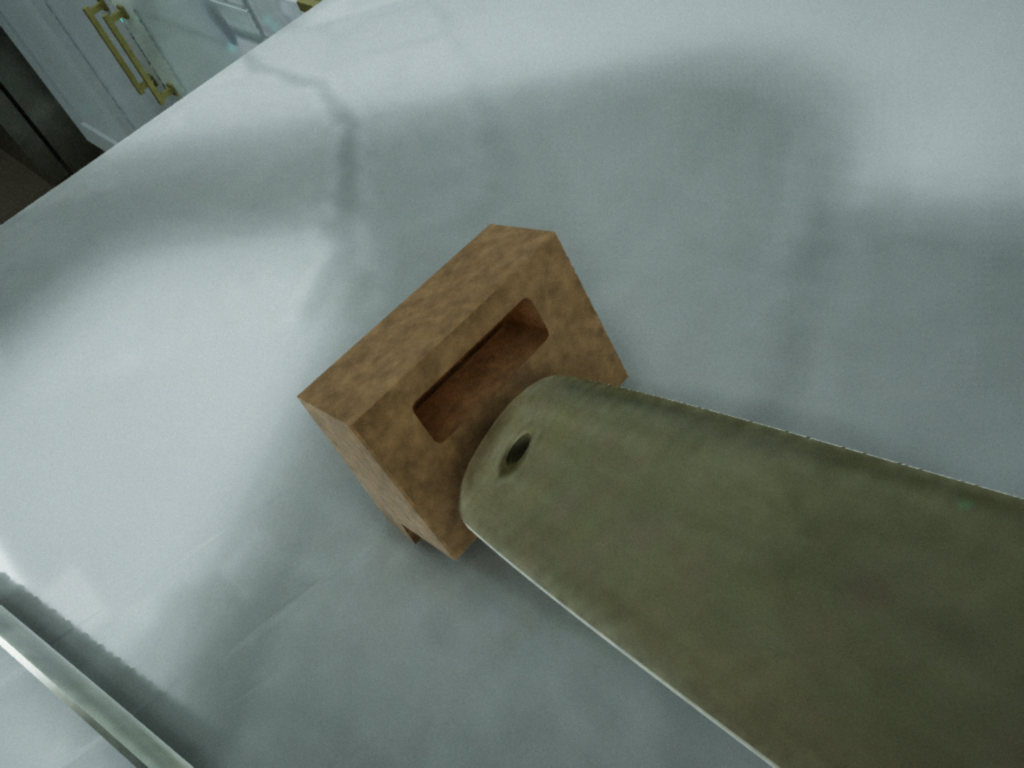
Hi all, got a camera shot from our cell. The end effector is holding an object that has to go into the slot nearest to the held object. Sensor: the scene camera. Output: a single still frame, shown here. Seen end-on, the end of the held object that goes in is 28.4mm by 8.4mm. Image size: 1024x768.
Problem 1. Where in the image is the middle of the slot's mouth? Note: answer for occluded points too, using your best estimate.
[484, 369]
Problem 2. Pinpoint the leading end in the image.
[502, 445]
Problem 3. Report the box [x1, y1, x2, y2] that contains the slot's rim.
[409, 294, 551, 447]
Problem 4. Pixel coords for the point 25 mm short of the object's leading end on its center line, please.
[555, 471]
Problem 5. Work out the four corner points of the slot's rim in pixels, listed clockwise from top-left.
[409, 406], [528, 294], [551, 336], [439, 447]
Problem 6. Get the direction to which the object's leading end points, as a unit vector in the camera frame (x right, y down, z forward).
[-0.32, -0.09, 0.94]
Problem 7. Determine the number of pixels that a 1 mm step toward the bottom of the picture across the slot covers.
5.6
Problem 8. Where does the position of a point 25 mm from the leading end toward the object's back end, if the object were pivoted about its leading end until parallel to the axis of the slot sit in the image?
[598, 489]
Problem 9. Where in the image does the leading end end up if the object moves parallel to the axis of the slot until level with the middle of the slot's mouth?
[484, 437]
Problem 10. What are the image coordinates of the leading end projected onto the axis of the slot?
[502, 376]
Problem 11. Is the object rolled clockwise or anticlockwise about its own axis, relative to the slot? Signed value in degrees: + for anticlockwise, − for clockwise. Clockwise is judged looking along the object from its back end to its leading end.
16
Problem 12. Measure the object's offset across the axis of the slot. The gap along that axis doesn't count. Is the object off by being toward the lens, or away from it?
Away from the lens, 6 mm.
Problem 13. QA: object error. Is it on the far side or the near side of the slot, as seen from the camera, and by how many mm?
Far side, 6 mm
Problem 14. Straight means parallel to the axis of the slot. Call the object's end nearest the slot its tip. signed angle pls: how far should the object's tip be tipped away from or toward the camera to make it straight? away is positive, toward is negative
-20°
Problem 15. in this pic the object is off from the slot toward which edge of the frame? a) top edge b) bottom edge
b
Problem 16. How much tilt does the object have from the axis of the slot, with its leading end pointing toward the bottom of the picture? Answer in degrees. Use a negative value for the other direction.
1
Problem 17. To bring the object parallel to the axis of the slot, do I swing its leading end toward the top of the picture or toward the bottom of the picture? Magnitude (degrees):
1° up
